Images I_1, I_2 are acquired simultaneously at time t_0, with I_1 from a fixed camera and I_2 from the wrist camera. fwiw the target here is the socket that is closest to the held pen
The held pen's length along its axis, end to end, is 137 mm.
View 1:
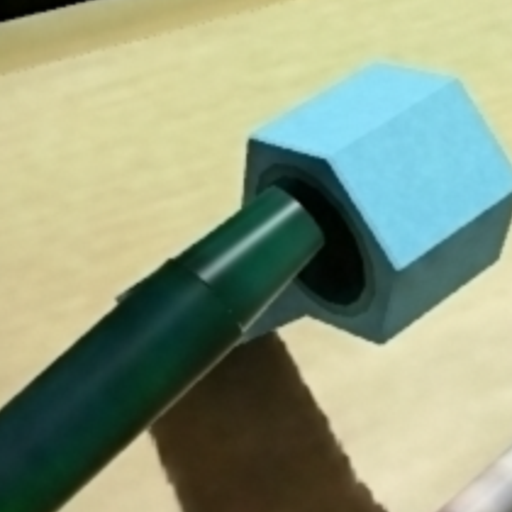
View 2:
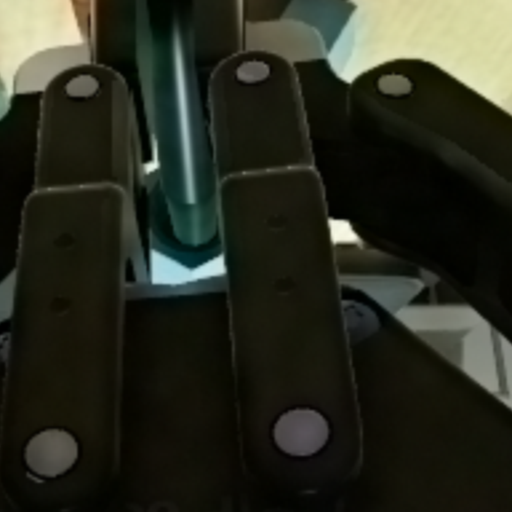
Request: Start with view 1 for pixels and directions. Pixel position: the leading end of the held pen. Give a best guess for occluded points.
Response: [297, 214]
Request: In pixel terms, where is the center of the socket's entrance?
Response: [313, 241]
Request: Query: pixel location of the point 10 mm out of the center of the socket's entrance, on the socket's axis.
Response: [247, 284]
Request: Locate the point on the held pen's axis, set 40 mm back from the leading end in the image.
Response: [17, 469]
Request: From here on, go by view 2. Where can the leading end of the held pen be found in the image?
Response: [195, 229]
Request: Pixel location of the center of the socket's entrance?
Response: [193, 208]
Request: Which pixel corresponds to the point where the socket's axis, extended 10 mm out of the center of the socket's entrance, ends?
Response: [190, 186]
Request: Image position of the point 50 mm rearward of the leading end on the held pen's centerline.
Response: [176, 39]
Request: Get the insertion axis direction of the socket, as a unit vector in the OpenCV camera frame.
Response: [0.09, 0.60, 0.80]
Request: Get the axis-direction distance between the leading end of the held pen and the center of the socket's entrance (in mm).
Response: 2.6 mm
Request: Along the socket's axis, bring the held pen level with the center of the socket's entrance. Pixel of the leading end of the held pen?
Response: [196, 234]
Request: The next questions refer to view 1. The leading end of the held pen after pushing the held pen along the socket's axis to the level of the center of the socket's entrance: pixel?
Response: [314, 203]
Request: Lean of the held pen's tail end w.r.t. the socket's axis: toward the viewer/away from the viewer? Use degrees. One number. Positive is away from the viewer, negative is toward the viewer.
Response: 14
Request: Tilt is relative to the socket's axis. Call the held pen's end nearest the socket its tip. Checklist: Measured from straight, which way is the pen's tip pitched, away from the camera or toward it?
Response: The tip is pitched 14° toward the camera.
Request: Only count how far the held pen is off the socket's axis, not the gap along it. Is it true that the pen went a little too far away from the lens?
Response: No
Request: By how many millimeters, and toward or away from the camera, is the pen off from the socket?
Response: 5.0 mm toward the camera.
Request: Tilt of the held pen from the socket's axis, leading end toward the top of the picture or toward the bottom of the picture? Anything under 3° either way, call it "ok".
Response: Up
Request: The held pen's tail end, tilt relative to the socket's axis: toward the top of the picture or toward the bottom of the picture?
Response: Down
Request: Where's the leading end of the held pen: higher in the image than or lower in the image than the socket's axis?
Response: Higher
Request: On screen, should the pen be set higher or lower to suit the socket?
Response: lower
